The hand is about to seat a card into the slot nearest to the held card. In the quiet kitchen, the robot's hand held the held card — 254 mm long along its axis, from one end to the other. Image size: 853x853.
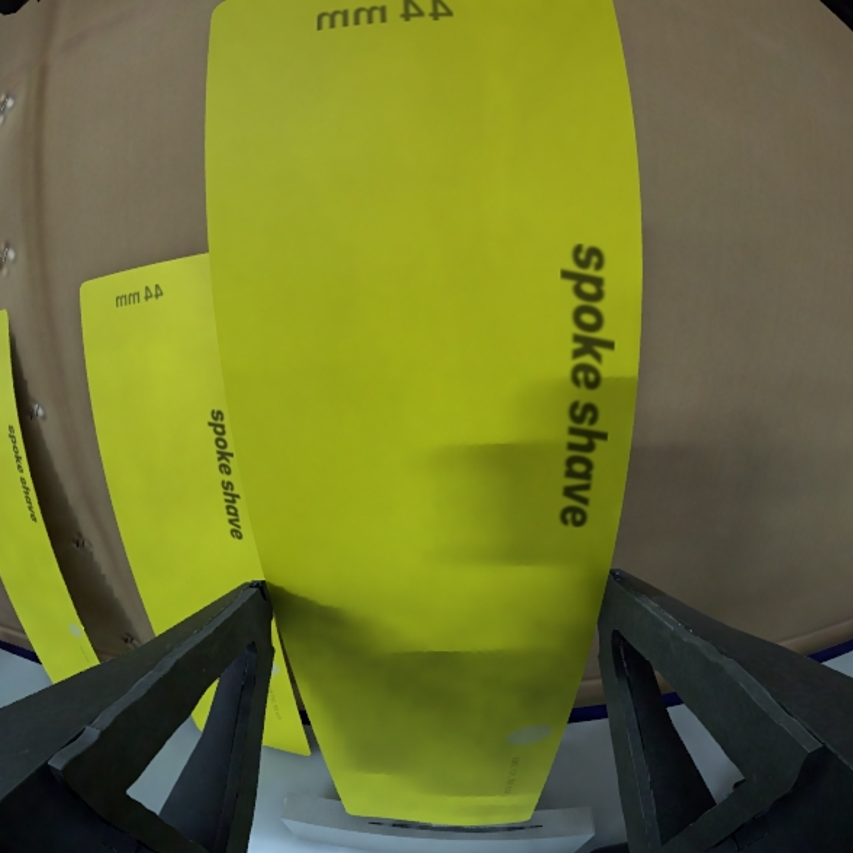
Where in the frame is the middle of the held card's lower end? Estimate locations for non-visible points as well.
x=437, y=822
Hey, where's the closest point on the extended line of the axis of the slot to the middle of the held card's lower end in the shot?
x=457, y=822
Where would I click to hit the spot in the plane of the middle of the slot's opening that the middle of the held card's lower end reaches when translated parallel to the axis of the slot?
x=437, y=830
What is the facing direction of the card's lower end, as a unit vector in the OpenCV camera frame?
[0.04, 0.92, 0.38]
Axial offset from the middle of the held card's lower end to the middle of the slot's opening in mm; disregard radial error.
Hard to tell at this size: roughly 0 to 21 mm. A closer look would settle it.
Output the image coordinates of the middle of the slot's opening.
x=455, y=829
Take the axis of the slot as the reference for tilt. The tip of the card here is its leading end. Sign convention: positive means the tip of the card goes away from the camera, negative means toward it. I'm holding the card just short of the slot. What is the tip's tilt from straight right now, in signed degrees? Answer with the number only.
-4.7
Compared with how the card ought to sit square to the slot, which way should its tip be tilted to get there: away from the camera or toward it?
Away from the camera
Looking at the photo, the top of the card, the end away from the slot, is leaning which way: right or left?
left
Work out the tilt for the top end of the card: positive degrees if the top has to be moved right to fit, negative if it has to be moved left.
+1.8°
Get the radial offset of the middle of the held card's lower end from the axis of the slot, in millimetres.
7.9
